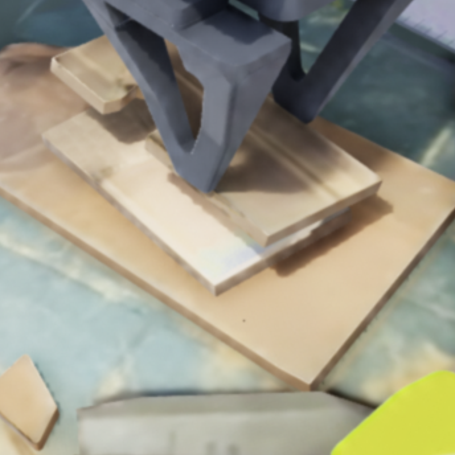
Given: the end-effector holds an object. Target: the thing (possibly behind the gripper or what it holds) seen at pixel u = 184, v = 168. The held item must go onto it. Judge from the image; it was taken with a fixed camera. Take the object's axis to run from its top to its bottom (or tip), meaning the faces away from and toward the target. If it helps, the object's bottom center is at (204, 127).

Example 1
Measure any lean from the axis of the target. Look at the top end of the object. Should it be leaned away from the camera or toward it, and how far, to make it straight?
Toward the camera, 3 degrees
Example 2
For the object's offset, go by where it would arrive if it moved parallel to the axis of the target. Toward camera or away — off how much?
1.0 mm toward the camera.
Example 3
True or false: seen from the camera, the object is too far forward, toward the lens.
True
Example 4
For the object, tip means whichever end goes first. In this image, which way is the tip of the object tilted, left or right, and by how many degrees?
Left, 11 degrees
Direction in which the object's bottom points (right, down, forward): [0.03, 0.73, 0.68]
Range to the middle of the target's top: 40.7 cm
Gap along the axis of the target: 20.3 mm
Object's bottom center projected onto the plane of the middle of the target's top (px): (208, 167)
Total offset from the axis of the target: 8.4 mm
